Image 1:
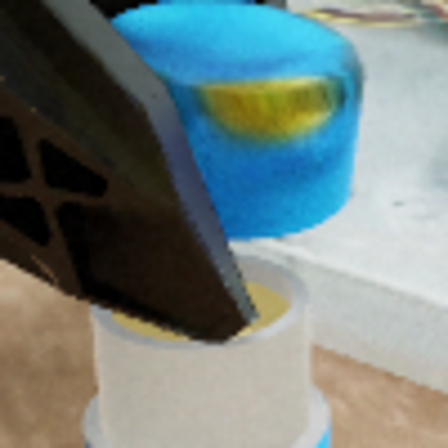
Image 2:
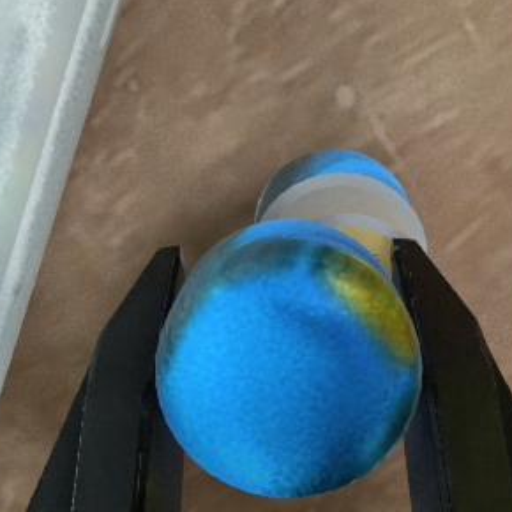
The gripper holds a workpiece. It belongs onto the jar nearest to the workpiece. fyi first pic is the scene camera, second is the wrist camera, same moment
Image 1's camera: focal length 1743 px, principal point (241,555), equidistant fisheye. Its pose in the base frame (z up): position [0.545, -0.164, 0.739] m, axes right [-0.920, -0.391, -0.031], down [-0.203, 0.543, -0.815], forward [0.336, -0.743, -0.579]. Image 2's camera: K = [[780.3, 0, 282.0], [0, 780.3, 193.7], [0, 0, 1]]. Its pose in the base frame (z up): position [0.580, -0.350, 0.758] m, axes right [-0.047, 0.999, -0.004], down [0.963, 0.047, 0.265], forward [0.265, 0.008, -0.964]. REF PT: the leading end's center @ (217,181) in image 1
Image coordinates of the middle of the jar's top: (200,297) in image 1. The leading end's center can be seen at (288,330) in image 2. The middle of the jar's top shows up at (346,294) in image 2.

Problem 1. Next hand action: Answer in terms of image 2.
Swing the workpiece's tail end 7° away from the viewer, pivoting on its leading end. Shift the workpiece 9.2 mm to the right. Then push it straight on.
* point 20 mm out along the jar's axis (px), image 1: (192,148)
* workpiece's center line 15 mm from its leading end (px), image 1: (227,71)
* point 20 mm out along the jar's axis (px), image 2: (357,352)
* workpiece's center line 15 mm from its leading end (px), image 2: (288,368)
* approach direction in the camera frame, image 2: [0.00, -0.27, 0.96]
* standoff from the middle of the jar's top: 11.7 mm
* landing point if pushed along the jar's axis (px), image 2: (288,298)
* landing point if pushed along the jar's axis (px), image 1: (221,266)

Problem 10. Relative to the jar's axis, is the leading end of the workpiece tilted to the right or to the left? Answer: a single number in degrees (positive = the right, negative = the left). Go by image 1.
-7

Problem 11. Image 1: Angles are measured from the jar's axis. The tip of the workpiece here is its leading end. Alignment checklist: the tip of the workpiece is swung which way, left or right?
left

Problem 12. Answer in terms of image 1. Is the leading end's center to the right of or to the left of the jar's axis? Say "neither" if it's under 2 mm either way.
right

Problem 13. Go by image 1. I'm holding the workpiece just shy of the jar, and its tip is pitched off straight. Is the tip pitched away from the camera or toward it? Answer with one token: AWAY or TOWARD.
AWAY
